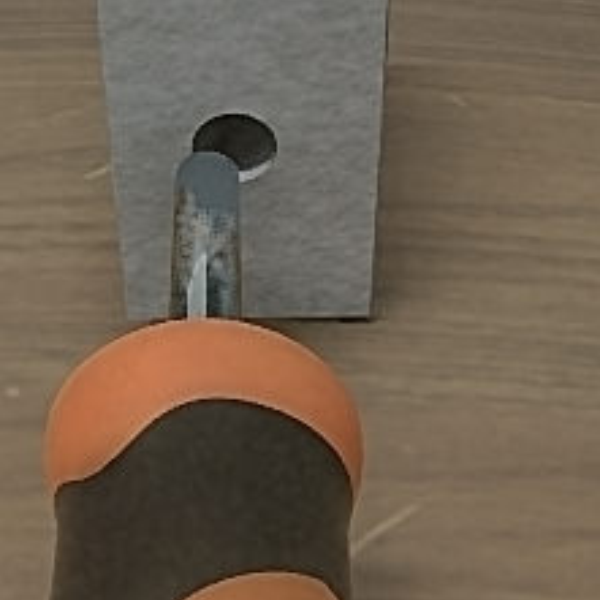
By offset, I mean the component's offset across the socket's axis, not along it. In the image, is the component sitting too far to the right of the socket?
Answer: No
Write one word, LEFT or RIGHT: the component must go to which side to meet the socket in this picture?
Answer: RIGHT
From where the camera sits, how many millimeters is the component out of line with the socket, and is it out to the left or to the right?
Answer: 3 mm, to the left
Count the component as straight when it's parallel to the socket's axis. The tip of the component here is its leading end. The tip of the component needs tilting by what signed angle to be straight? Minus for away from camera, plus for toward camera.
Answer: +3°
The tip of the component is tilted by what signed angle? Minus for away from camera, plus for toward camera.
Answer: -3°
